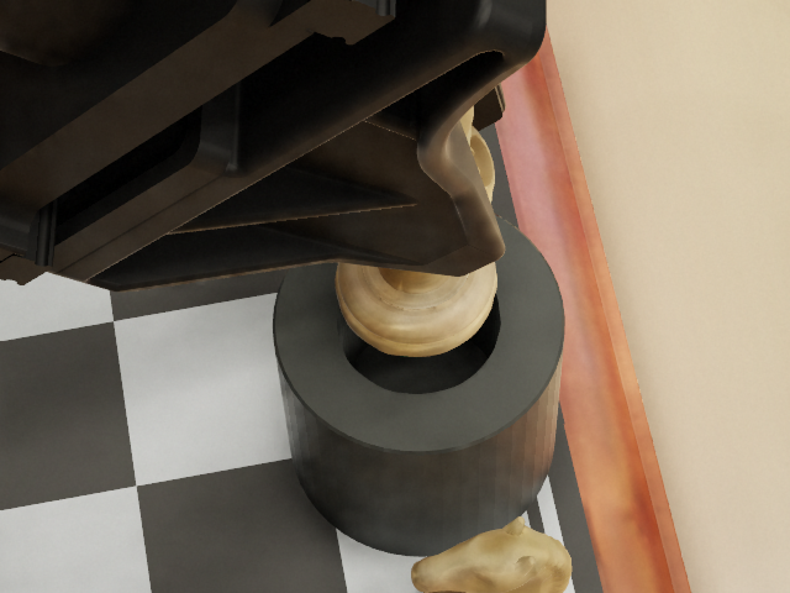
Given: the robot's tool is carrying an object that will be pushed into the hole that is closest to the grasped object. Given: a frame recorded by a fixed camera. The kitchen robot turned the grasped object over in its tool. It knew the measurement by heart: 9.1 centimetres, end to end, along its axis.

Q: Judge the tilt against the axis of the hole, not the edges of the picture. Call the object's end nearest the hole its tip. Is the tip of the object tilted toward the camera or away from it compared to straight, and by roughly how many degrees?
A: Away from the camera, 5°
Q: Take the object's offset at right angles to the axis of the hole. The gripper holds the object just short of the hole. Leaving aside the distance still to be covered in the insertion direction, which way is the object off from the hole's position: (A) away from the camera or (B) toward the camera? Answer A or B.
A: A
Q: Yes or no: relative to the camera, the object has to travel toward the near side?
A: Yes
